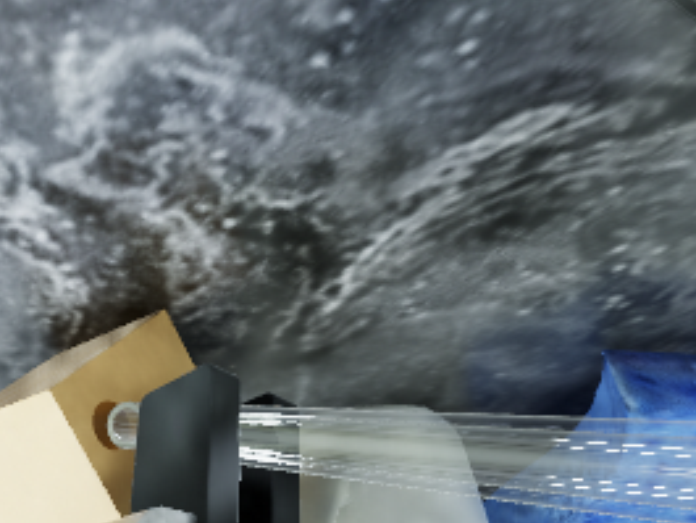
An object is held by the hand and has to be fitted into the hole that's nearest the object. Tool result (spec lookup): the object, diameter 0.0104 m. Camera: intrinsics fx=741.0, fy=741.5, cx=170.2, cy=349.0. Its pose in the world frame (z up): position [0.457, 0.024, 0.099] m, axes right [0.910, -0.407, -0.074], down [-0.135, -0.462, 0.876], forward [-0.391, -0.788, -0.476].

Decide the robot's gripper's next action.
Tilt the object's tail end 11° up in the image and 17° away from the camera, pivoting on its leading end. Move the object 1 mm up in the image and 2 mm towards the camera. Then guide it straight in.
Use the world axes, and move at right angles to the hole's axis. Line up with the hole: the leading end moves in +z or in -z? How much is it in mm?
1 mm +z
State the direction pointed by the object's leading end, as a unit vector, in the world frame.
[-0.84, -0.44, -0.32]
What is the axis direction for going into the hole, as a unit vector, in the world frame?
[-0.95, -0.32, 0.00]
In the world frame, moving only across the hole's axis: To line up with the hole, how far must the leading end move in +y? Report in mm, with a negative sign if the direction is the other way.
2
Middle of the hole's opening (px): (111, 425)
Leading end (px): (126, 425)
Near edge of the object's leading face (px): (106, 430)
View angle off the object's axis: 31°
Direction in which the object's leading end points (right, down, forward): [-0.56, 0.04, 0.82]
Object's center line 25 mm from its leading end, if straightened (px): (213, 398)
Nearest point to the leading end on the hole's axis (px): (118, 423)
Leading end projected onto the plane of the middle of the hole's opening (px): (120, 427)
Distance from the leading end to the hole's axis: 3 mm
